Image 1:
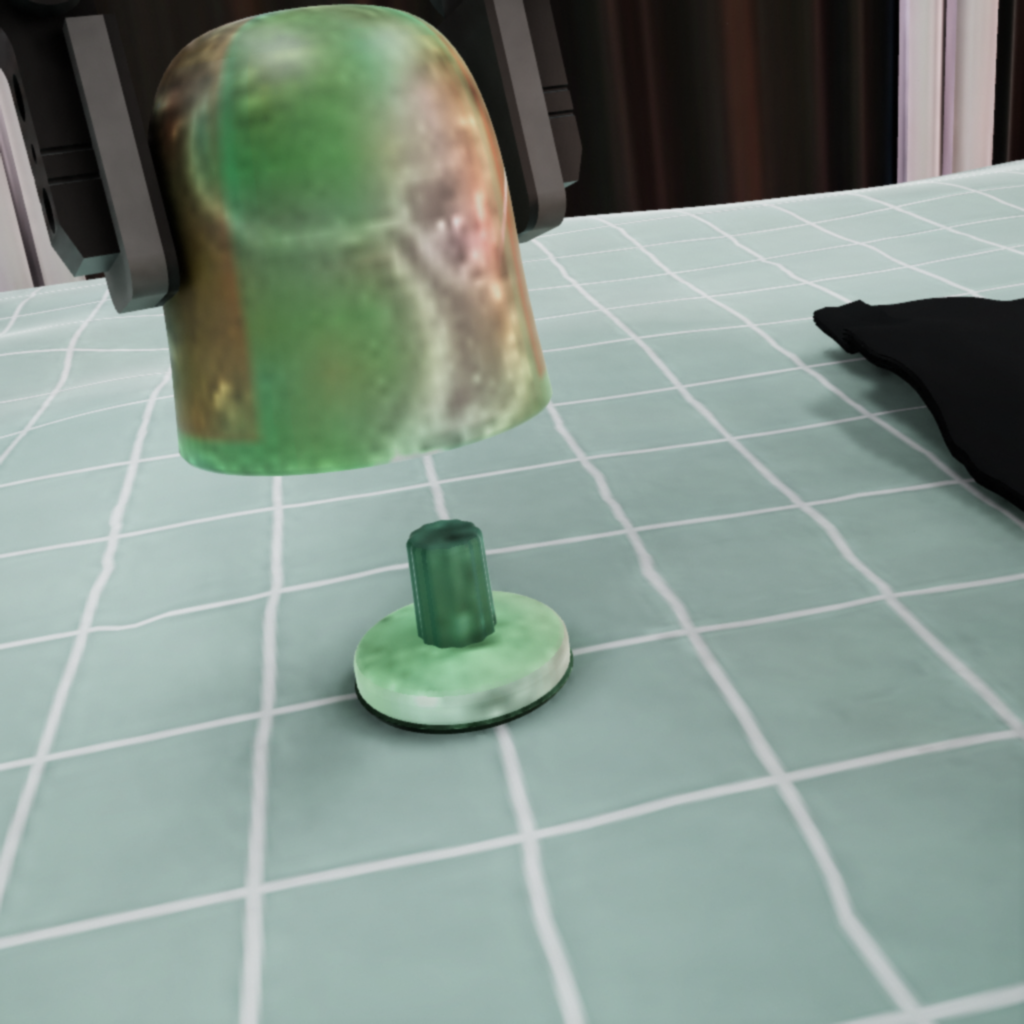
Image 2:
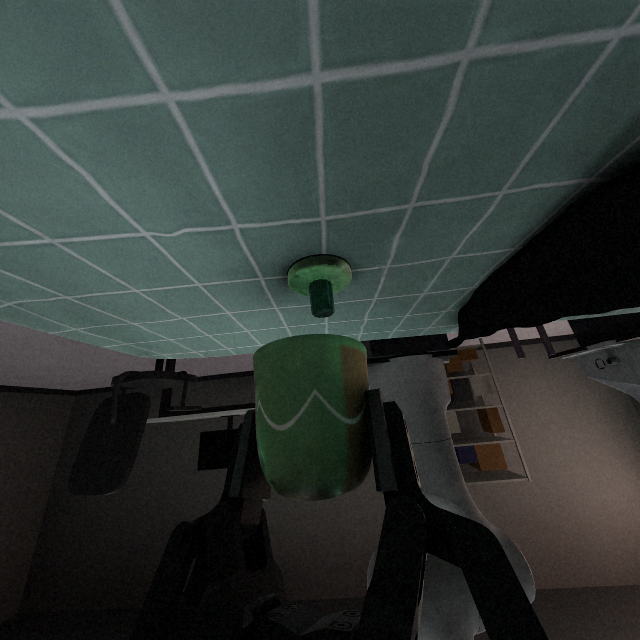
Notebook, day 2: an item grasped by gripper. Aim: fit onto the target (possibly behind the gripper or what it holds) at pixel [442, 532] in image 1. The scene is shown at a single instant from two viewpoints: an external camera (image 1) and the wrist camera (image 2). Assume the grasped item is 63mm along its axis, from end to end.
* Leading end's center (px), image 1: x=368, y=422
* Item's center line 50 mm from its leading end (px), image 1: x=315, y=102
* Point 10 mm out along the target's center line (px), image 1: x=434, y=479
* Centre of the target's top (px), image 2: x=323, y=314
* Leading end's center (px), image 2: x=310, y=355
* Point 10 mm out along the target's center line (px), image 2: x=324, y=331
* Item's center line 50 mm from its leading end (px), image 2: x=318, y=461
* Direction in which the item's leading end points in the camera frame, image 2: [-0.09, -0.89, 0.45]
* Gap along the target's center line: 2.25 cm
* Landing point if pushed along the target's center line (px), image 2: x=307, y=317
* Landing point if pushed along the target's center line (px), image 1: x=389, y=547
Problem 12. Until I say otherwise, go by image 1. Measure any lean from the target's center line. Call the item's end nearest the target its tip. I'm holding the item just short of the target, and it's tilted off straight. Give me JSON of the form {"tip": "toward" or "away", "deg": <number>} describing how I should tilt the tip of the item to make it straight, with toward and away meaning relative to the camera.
{"tip": "away", "deg": 6}
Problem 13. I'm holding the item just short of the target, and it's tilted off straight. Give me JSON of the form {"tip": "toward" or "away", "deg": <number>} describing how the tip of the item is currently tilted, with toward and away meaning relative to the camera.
{"tip": "toward", "deg": 6}
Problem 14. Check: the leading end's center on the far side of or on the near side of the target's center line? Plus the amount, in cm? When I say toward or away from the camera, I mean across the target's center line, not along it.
Near side, 0.26 cm
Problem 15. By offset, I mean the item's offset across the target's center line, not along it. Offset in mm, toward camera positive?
2.6 mm
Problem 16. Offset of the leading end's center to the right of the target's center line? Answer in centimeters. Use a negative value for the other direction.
-0.93
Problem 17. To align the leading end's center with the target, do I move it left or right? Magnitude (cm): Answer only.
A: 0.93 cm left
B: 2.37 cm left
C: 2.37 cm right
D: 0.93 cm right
D
